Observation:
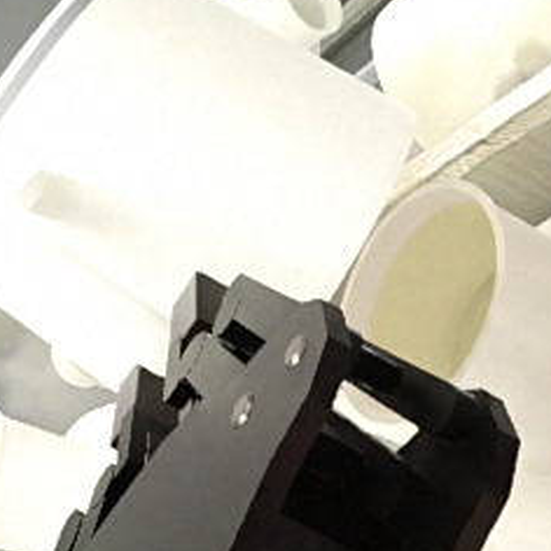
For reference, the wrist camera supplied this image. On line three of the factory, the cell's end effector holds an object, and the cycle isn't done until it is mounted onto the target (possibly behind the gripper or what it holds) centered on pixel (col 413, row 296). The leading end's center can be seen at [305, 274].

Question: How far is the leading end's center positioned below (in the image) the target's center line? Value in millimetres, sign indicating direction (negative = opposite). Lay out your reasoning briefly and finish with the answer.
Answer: Leading end at [305, 274], target at [413, 296]
Gap along the axis ≈ 28.6 mm
Pushed straight on, it lands at [399, 315]
Its miss has a component of 22.8 px toward the bottom of the picture
Scale that way ≈ 4.14 px/mm
Offset = 22.8 / 4.14 = 5.5 mm
Final answer: 5.5
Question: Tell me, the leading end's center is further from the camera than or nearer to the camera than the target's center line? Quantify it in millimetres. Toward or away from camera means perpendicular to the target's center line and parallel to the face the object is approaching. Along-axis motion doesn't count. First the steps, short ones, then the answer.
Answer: Leading end at [305, 274], target at [413, 296]
Gap along the axis ≈ 28.6 mm
Pushed straight on, it lands at [399, 315]
Its miss has a component of 6.2 px further from the camera
Scale that way ≈ 2.36 px/mm
Offset = 6.2 / 2.36 = 2.6 mm
Final answer: 2.6 mm further
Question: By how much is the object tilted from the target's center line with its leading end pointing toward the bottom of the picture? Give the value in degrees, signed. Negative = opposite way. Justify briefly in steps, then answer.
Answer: Leading end at [305, 274]
50 mm back along its center line: [123, 157]
If it were straight, that would be at [115, 193]
The difference has a component of 36.5 px toward the top of the picture
At about 4.58 px/mm, that's 36.5 / 4.58 = 8.0 mm
Its rear end leans asin(8.0 / 50) = 9° that way, so its leading end points toward the bottom of the picture
Final answer: 9
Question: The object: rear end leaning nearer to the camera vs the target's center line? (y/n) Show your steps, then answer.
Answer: If it were straight, the object would be seen about 61° from end-on
It's seen about 82° from end-on
Its rear end leans 82 - 61 = 21° further from the camera, so its leading end points nearer to the camera
Final answer: no
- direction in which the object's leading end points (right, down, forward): [0.83, 0.55, 0.07]
